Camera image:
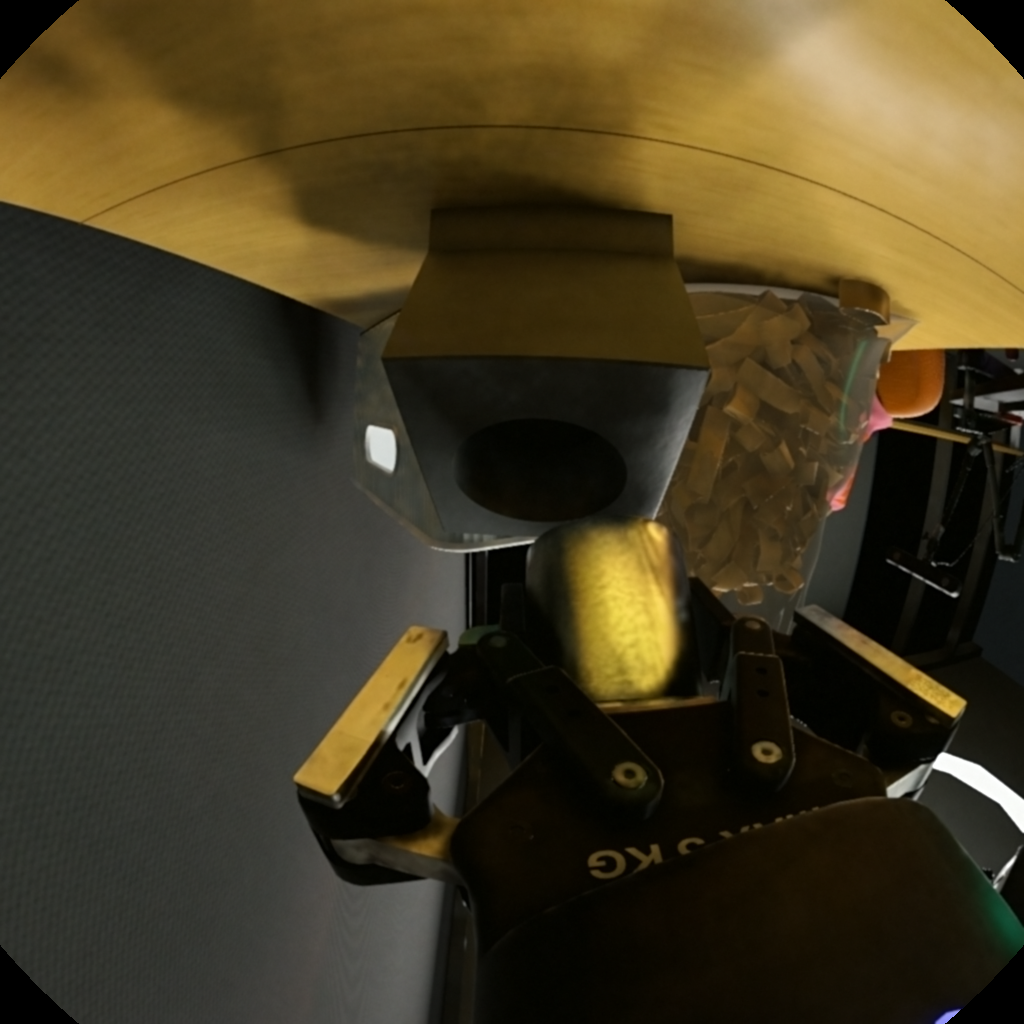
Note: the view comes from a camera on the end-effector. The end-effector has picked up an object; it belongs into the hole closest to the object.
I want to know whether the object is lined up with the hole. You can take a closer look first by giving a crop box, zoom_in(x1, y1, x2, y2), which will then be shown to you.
zoom_in(440, 310, 940, 810)
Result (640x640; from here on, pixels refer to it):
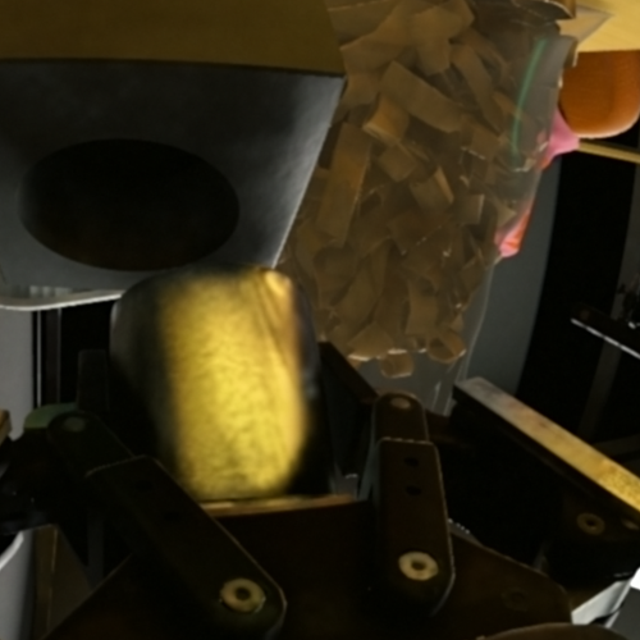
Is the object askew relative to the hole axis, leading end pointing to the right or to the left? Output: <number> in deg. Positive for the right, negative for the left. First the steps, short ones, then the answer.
Leading end at (210, 305)
50 mm back along its center line: (220, 481)
If it were straight, that would be at (207, 480)
The difference has a component of 13.0 px to the right
At about 3.86 px/mm, that's 13.0 / 3.86 = 3.4 mm
Its back end leans asin(3.4 / 50) = 4° that way, so its leading end points to the left
=> -4
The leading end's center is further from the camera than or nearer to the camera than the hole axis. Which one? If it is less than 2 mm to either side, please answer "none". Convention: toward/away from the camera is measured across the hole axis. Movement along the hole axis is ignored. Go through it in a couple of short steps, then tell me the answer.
Leading end at (210, 305), hole at (126, 215)
Gap along the axis ≈ 13.9 mm
Pushed straight in, it lands at (209, 263)
Its miss has a component of 46.2 px further from the camera
Scale that way ≈ 1.9 px/mm
Offset = 46.2 / 1.9 = 24.3 mm
=> Further
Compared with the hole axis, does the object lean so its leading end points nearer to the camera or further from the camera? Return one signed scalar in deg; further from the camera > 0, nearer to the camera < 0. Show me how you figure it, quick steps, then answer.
If it were straight, the object would be seen about 64° from end-on
It's seen about 66° from end-on
Its back end leans 66 - 64 = 2° further from the camera, so its leading end points nearer to the camera
=> -2
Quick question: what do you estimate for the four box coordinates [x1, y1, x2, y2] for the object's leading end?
[113, 258, 305, 340]
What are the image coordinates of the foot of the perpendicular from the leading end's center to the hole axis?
(123, 261)
